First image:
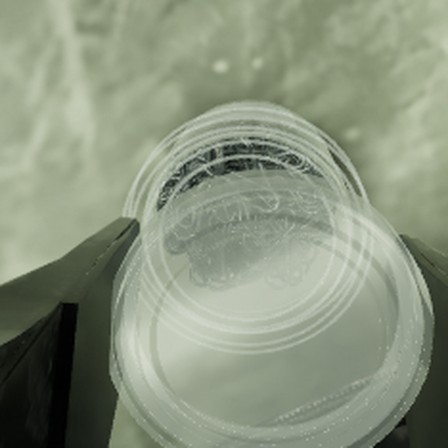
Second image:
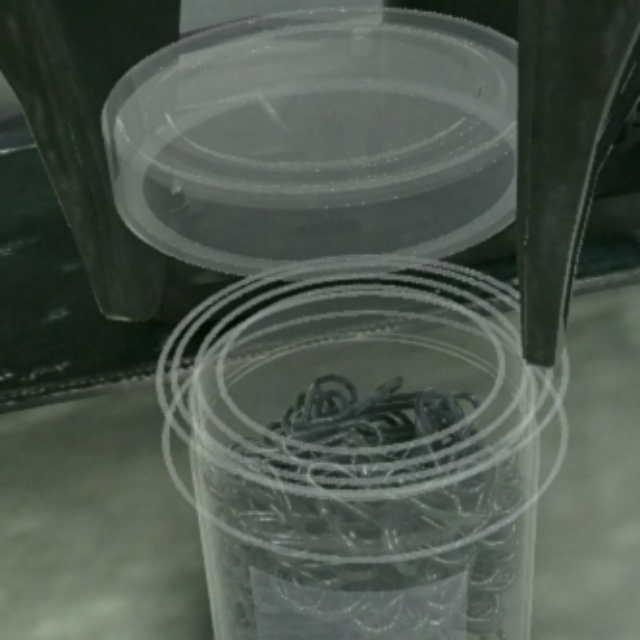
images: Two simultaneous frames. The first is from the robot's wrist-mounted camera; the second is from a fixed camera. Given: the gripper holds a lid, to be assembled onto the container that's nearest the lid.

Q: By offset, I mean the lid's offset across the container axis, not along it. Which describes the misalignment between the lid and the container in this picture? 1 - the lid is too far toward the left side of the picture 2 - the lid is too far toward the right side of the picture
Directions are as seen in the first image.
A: 2

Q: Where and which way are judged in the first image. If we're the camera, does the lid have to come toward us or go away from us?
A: toward us

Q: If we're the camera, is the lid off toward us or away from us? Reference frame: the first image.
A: away from us

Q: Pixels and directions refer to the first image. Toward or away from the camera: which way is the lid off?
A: Away from the camera
